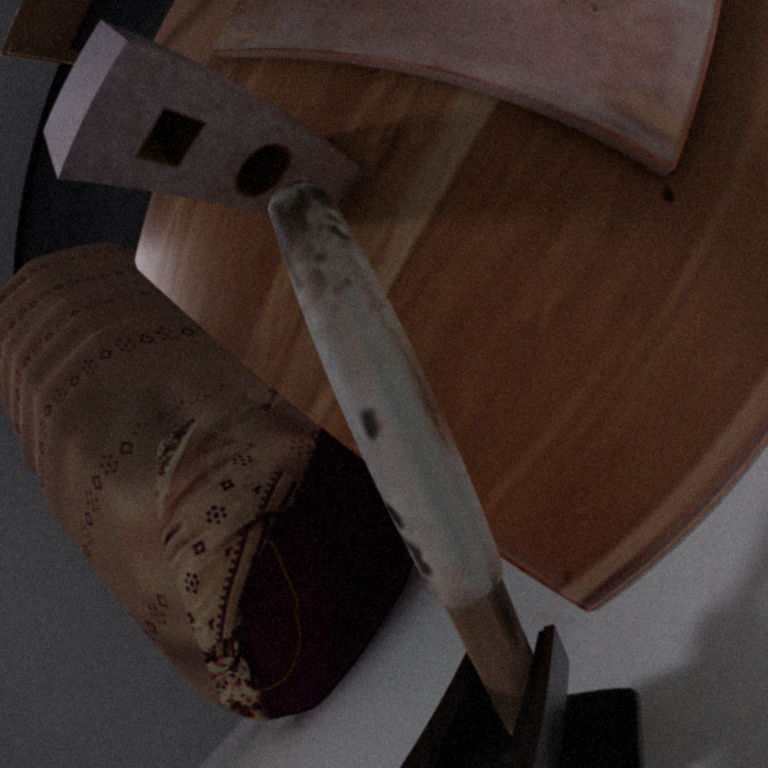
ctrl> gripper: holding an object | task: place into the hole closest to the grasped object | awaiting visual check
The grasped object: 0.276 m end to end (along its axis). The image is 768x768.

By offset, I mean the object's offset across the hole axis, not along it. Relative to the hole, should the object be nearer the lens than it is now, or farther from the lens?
Farther

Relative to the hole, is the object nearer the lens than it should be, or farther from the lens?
Nearer

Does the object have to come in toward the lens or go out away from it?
out

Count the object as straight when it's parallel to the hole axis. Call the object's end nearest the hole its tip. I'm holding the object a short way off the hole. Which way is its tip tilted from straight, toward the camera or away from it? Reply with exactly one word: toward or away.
away

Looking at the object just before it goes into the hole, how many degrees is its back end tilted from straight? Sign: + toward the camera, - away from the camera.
+7°

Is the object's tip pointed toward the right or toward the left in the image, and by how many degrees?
Toward the right, 15°
